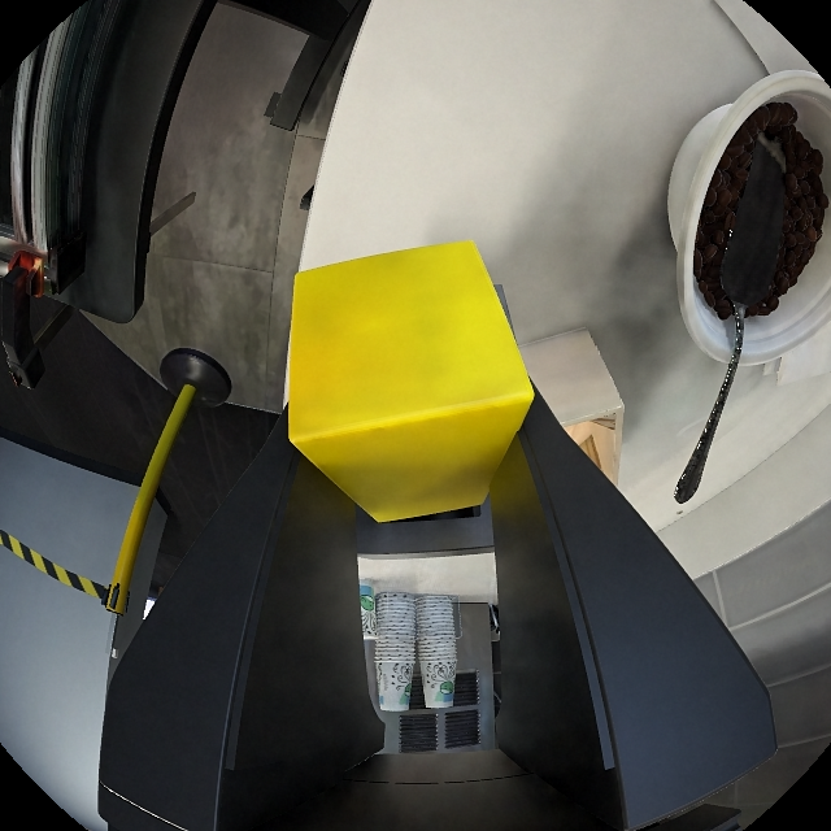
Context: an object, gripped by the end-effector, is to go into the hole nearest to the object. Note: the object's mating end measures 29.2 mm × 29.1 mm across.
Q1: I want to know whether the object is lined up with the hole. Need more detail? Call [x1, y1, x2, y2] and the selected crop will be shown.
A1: [240, 250, 580, 590]
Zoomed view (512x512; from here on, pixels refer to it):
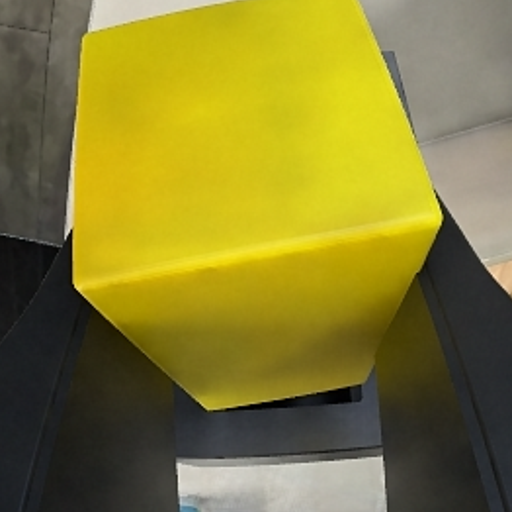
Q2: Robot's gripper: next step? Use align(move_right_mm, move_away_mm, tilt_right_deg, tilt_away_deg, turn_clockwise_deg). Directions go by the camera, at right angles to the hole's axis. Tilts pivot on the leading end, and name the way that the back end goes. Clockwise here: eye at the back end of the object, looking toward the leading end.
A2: align(0.5, 0.2, 0, -1, 6)
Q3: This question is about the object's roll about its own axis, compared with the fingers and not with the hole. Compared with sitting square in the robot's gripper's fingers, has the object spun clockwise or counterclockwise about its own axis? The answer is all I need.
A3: Counterclockwise
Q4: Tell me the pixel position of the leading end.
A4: [273, 322]
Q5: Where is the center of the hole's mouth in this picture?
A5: [278, 331]
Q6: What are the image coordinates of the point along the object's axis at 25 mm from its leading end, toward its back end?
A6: [261, 268]
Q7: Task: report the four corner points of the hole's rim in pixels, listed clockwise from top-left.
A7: [201, 266], [347, 254], [363, 401], [203, 412]
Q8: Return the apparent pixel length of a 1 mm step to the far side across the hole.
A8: 4.9
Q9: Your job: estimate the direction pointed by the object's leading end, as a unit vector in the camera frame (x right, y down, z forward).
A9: [0.09, 0.43, 0.90]
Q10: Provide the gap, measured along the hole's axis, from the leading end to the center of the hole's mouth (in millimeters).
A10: 7.1
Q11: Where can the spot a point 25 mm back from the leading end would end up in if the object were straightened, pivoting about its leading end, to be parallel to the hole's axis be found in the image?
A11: [261, 271]
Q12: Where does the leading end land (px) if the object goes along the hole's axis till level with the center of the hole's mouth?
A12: [276, 332]
